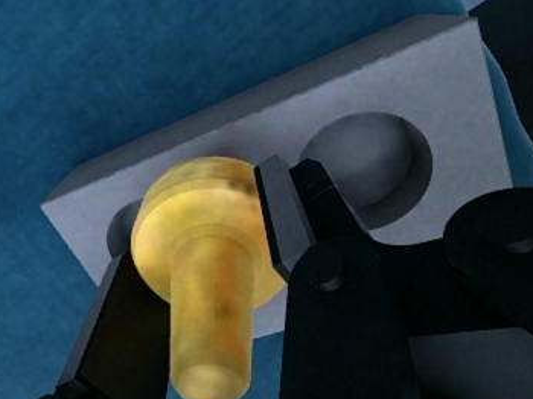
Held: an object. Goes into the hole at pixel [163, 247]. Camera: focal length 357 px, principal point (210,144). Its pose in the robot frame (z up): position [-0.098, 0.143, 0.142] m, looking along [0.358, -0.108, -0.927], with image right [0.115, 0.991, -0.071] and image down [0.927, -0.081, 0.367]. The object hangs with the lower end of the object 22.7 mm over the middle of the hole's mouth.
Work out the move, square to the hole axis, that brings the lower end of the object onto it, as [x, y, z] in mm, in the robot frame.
[24.5, -23.4, 0.0]
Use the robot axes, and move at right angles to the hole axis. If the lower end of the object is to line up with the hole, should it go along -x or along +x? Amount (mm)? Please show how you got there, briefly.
Move right ≈ -14.5 mm, along [0.32, 0.95, 0.00]
Move to the far side ≈ 30.7 mm, along [0.95, -0.32, 0.00]
x: -14.5 × 0.32 + 30.7 × 0.95 = 24.5 mm
=> +x, 24.5 mm
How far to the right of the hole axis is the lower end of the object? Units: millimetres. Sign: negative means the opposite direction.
14.5
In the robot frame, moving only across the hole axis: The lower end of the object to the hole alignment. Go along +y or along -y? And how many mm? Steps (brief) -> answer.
Move right ≈ -14.5 mm, along [0.32, 0.95, 0.00]
Move to the far side ≈ 30.7 mm, along [0.95, -0.32, 0.00]
y: -14.5 × 0.95 + 30.7 × -0.32 = -23.6 mm
=> -y, 23.6 mm
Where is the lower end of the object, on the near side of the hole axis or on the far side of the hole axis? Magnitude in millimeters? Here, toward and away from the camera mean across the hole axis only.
Near side, 30.7 mm
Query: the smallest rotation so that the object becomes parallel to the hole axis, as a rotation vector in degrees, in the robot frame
[1, 0, 0]
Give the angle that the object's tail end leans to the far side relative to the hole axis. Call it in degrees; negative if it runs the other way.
0
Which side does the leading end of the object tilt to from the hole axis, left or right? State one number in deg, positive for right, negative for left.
-1
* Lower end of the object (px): (215,222)
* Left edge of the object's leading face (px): (142,207)
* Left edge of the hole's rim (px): (106,235)
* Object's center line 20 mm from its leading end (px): (211,272)
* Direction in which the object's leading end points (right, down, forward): [0.05, -0.37, 0.93]
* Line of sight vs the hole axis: 39°
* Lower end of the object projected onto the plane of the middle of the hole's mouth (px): (219,184)
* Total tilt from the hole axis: 1°
